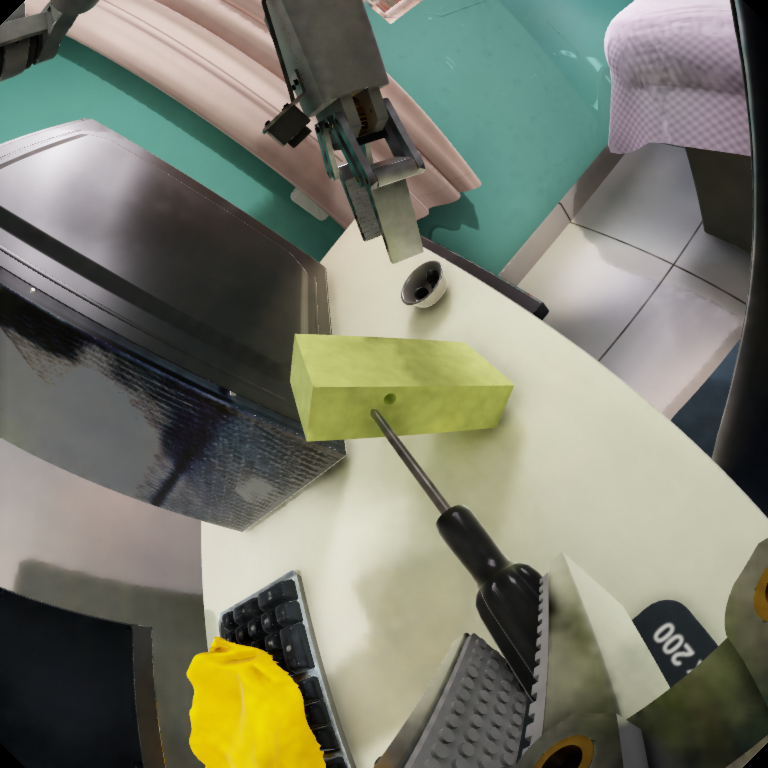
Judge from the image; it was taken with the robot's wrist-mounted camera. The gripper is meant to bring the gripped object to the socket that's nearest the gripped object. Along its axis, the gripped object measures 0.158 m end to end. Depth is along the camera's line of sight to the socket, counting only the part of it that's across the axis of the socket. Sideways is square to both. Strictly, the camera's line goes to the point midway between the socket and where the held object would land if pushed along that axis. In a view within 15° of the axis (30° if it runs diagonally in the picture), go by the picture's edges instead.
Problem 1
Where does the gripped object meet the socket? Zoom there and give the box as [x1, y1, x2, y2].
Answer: [300, 350, 410, 460]
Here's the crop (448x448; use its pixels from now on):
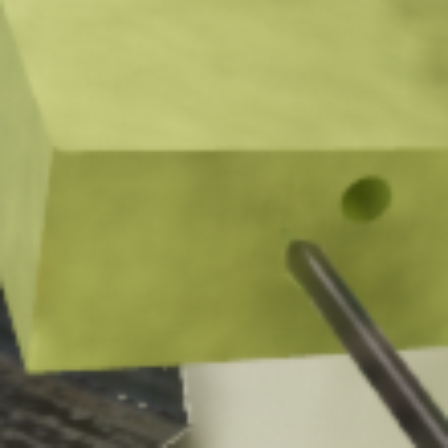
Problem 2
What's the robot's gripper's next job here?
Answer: Tilt the gripped object's back end 4° to the left, pivoting on its leading end. Shift the gripped object 9.1 mm to the right and 4.6 mm away from the viewer. Then guide it straight in.
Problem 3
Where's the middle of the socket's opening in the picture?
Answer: x=366, y=199
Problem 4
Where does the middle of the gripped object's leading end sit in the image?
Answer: x=280, y=226
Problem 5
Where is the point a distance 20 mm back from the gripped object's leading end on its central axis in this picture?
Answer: x=361, y=338
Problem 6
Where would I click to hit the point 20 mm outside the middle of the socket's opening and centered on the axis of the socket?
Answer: x=441, y=313
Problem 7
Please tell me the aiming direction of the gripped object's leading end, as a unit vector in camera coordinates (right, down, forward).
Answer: [-0.41, -0.47, 0.78]
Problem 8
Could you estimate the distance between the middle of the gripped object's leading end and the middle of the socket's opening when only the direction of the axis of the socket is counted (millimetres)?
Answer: 1.9
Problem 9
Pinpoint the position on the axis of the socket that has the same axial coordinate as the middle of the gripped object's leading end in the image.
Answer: x=373, y=209
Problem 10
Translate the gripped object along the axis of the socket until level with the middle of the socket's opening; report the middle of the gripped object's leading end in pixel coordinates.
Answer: x=274, y=216
